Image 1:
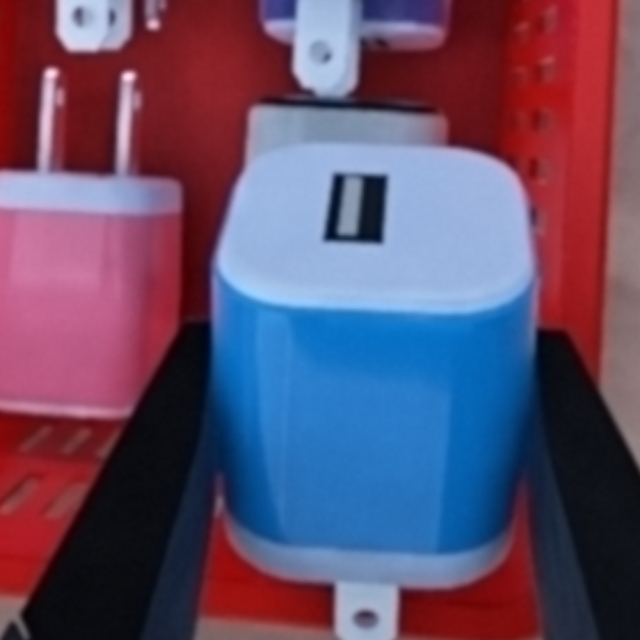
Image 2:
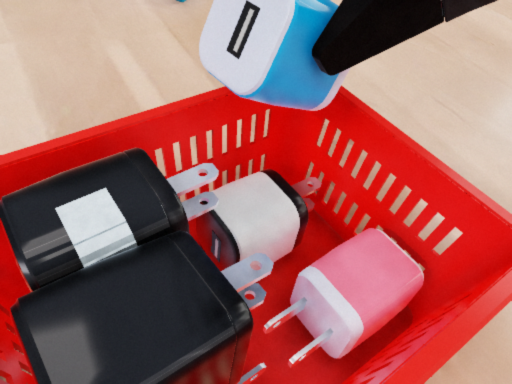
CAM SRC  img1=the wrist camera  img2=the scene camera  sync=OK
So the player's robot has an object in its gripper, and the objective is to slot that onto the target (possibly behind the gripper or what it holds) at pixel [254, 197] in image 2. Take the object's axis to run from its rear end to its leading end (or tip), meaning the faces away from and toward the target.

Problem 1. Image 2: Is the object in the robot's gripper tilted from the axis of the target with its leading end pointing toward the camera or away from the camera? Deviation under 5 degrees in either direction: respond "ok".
toward
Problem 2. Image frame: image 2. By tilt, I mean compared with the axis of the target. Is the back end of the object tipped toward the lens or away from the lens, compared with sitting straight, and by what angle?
Away from the lens, 23°
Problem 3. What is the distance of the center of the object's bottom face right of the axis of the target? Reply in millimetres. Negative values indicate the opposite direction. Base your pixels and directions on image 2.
-4.1
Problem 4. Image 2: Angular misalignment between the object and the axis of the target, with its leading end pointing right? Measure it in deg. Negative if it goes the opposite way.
-18
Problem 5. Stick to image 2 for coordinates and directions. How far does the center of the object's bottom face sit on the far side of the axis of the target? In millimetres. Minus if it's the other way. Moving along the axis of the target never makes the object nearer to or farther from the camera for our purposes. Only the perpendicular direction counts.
10.2
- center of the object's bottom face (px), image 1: (380, 268)
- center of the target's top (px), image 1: (333, 214)
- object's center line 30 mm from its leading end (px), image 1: (367, 452)
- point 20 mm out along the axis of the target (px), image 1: (312, 222)
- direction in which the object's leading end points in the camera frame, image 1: [0.08, -0.47, 0.88]
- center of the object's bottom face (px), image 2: (257, 92)
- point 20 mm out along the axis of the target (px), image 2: (261, 156)
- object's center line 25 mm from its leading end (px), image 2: (296, 11)
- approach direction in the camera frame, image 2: [-0.11, 0.66, 0.74]
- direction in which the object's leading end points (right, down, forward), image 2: [-0.44, 0.81, 0.40]
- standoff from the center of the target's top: 35.9 mm
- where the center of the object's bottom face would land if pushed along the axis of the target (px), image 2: (246, 175)
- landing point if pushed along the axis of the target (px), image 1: (405, 244)
